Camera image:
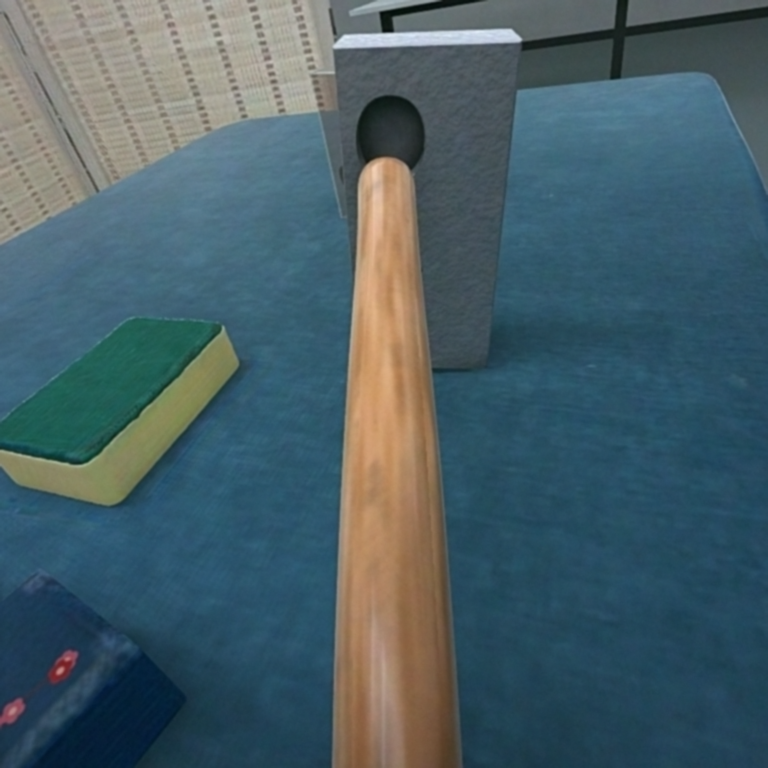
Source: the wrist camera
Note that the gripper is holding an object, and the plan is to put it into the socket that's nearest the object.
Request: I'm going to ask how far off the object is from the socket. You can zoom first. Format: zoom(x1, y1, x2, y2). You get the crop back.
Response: zoom(190, 70, 530, 410)
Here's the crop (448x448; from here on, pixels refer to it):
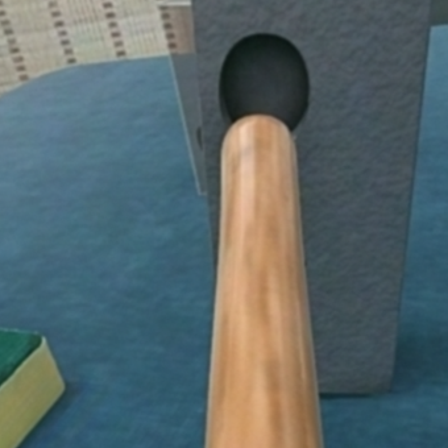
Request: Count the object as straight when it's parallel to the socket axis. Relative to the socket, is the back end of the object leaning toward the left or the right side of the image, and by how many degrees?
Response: Toward the right side, 5 degrees
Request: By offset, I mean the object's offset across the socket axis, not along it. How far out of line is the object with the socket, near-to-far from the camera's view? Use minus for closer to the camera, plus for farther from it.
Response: +11 mm
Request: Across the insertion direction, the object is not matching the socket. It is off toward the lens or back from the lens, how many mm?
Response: Back from the lens, 11 mm.
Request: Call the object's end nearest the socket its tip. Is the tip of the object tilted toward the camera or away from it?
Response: toward
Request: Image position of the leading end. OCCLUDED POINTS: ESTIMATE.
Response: (258, 159)
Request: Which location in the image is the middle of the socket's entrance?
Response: (263, 95)
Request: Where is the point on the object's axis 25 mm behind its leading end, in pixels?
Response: (259, 205)
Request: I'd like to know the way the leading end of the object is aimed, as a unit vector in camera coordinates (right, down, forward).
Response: [-0.01, -0.72, 0.69]
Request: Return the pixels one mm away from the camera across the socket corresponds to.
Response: 3.6
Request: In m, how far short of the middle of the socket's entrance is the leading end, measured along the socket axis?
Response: 0.022 m
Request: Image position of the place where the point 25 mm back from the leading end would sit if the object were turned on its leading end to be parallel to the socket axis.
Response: (252, 194)
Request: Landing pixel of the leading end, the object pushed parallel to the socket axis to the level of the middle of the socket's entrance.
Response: (263, 133)
